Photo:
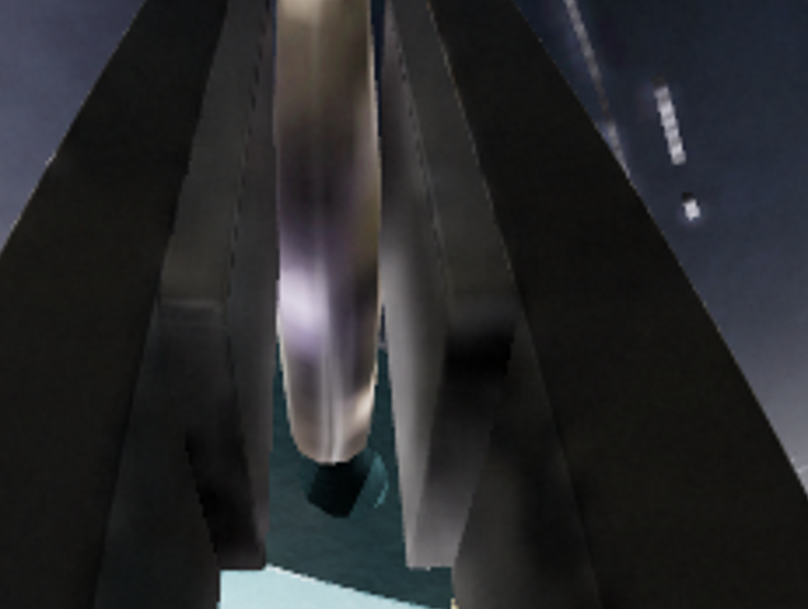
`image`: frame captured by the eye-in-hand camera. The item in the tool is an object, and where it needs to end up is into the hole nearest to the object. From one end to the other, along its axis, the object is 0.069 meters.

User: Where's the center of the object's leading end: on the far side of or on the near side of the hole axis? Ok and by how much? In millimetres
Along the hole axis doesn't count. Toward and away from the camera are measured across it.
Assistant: Far side, 1 mm

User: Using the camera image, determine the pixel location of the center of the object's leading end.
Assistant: (330, 429)

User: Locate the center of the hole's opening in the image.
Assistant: (344, 477)

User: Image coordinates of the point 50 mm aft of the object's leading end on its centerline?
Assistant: (325, 146)

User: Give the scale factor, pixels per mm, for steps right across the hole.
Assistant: 6.9

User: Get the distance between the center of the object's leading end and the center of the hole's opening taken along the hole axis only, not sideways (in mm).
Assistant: 11 mm

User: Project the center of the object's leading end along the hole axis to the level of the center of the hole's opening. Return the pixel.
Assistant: (318, 464)

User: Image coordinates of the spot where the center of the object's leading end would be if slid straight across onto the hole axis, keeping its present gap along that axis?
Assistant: (358, 443)
